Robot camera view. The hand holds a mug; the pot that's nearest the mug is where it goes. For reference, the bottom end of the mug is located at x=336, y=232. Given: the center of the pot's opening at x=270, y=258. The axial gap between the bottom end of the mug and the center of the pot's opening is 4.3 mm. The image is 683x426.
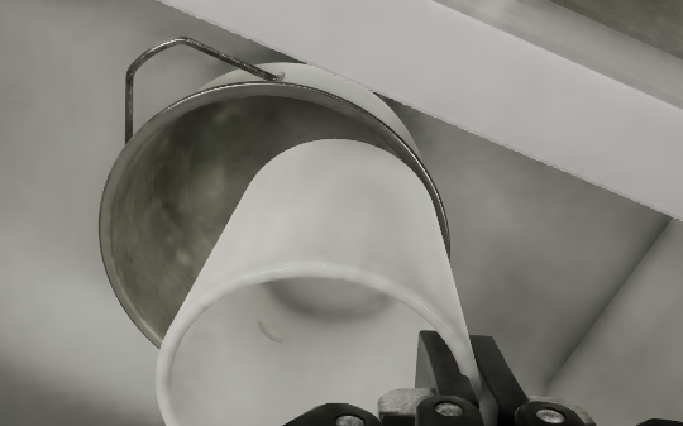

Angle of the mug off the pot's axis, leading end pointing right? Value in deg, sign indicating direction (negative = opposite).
0

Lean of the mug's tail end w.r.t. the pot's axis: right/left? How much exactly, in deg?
0°

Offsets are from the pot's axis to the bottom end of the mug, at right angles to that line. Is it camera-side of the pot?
Yes.

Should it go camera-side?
No.

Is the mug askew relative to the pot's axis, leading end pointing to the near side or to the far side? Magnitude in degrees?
1° to the near side

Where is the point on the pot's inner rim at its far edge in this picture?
x=246, y=384

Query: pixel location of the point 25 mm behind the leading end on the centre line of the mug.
x=331, y=271

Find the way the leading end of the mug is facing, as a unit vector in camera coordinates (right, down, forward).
[0.10, -0.48, 0.87]

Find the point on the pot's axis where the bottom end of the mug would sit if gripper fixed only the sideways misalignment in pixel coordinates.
x=268, y=264

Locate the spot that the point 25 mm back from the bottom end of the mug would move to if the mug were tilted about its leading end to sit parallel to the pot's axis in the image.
x=331, y=270

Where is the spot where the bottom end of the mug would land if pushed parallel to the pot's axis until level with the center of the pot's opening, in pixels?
x=337, y=227
